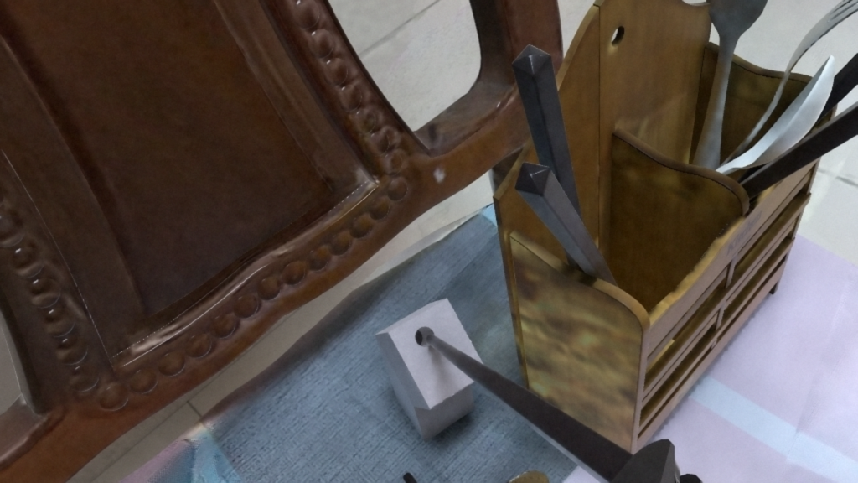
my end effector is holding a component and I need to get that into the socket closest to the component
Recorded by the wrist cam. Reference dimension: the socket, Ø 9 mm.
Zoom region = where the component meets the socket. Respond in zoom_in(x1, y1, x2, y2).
zoom_in(380, 290, 480, 390)
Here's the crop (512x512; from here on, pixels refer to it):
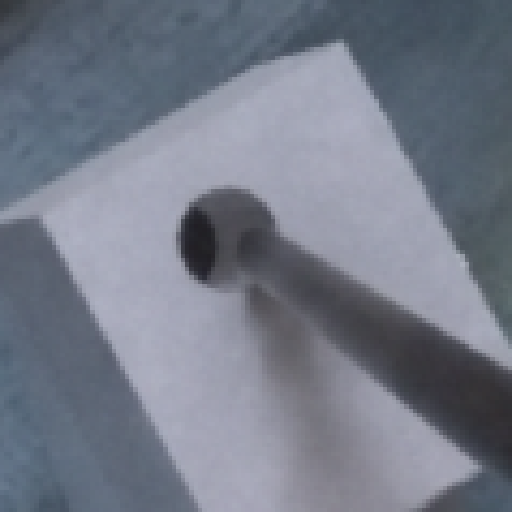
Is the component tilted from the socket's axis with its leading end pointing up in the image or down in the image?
up
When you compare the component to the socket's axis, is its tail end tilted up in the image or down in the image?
down
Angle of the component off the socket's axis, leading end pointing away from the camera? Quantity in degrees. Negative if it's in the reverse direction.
6
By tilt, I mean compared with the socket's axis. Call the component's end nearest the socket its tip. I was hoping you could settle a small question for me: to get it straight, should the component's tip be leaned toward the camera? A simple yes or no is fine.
Yes
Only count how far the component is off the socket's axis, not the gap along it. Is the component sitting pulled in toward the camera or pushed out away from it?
Pushed out away from the camera, 2.3 mm.
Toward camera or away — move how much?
2.3 mm toward the camera.
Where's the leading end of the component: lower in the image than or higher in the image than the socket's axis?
lower
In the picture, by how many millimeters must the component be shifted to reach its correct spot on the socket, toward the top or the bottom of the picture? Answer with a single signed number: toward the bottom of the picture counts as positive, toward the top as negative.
-1.3 mm
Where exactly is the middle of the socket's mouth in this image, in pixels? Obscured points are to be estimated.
(228, 239)
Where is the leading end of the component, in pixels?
(258, 251)
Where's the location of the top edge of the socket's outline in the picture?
(222, 187)
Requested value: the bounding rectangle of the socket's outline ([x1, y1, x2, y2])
[177, 187, 278, 292]
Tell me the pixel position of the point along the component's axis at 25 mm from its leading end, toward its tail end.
(312, 288)
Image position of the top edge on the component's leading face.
(256, 224)
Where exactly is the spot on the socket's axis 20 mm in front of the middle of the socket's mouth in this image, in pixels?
(290, 232)
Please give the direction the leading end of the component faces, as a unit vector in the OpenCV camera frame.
[-0.17, 0.01, 0.98]
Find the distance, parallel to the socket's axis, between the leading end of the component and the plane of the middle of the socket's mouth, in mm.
Unclear from nearly end-on: probably 0 to 14 mm. A look from the side would settle it.
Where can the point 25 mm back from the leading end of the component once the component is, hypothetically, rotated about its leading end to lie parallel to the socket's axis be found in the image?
(339, 242)
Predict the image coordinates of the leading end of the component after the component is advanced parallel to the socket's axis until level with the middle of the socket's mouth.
(255, 251)
